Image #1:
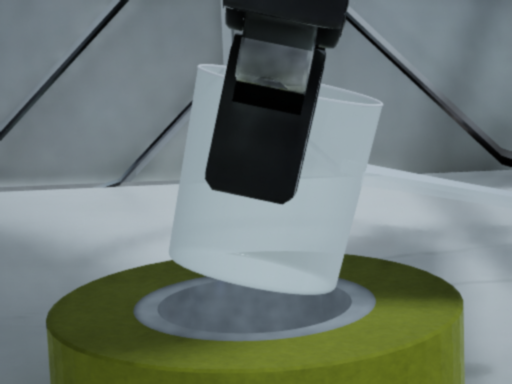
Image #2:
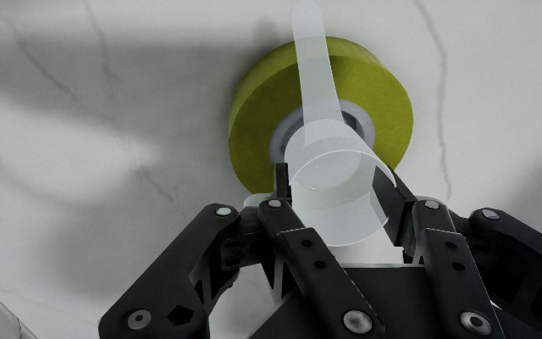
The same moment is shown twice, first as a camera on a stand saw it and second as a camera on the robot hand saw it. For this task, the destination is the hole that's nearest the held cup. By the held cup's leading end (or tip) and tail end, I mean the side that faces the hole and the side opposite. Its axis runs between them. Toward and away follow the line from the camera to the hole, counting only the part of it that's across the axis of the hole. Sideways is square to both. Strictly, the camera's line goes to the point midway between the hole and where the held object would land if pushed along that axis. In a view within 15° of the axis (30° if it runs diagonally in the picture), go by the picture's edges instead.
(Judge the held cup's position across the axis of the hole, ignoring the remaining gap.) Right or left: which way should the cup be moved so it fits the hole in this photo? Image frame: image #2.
right

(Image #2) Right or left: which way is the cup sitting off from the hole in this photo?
left

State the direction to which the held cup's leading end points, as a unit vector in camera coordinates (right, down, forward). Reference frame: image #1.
[-0.20, 0.97, 0.13]

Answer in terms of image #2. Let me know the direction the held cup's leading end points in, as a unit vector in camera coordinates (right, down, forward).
[-0.01, -0.43, 0.90]

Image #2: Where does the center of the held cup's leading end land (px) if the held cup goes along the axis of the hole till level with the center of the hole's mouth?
[320, 147]

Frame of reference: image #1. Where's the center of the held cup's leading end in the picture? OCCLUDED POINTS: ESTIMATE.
[251, 272]

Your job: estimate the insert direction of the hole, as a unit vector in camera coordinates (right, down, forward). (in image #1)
[0.04, 0.97, 0.23]

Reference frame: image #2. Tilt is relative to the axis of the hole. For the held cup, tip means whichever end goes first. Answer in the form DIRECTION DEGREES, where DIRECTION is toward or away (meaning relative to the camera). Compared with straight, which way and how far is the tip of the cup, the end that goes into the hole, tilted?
away 15

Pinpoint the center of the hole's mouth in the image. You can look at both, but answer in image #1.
[254, 304]

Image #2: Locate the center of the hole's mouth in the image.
[322, 147]

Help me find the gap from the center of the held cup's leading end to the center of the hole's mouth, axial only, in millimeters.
7.9

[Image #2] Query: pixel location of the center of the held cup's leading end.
[323, 156]

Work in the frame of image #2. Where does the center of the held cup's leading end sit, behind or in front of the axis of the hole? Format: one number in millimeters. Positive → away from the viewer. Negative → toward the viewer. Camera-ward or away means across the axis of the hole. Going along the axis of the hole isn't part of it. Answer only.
0.0

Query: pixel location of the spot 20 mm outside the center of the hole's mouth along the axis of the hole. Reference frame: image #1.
[251, 227]

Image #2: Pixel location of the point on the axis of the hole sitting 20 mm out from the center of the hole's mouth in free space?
[330, 169]

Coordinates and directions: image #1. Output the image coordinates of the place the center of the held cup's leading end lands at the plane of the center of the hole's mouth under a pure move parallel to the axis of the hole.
[252, 302]

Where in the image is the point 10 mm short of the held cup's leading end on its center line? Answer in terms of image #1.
[259, 234]

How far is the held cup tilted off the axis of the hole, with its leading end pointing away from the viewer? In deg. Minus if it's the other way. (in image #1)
-5

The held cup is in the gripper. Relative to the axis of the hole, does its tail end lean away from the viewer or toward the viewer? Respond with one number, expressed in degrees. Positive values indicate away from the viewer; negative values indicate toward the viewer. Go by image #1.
+5
